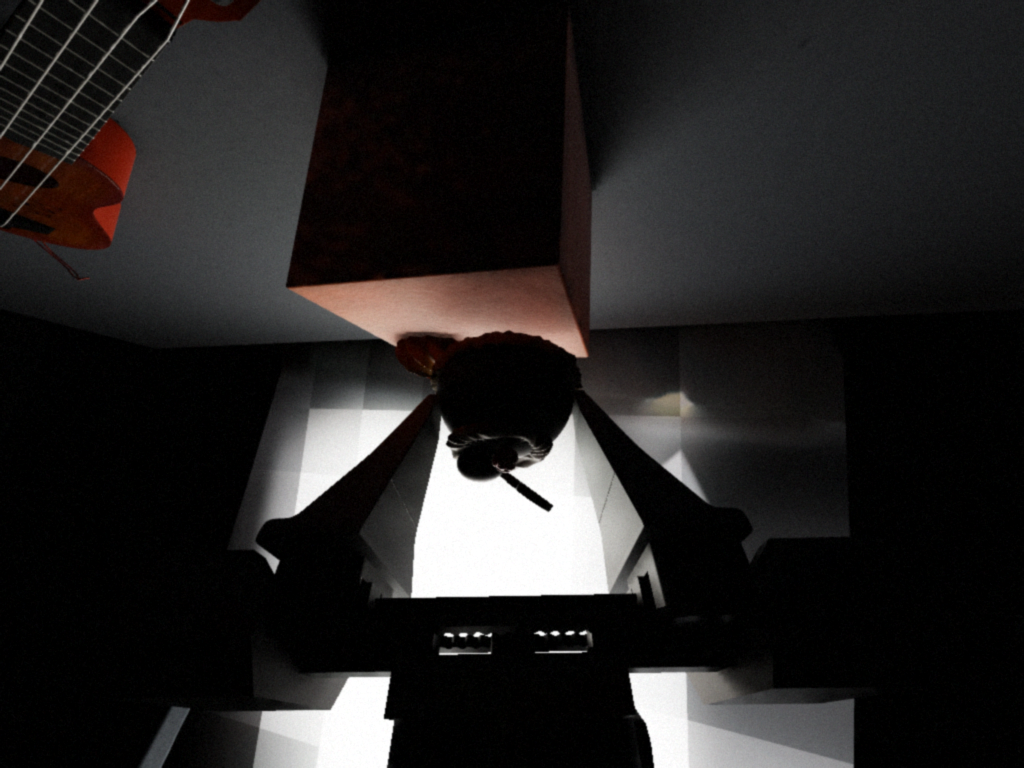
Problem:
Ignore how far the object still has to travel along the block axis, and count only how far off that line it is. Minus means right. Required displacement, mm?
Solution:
20 mm

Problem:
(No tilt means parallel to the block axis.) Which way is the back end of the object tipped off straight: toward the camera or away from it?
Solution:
The back end is tipped toward the camera.
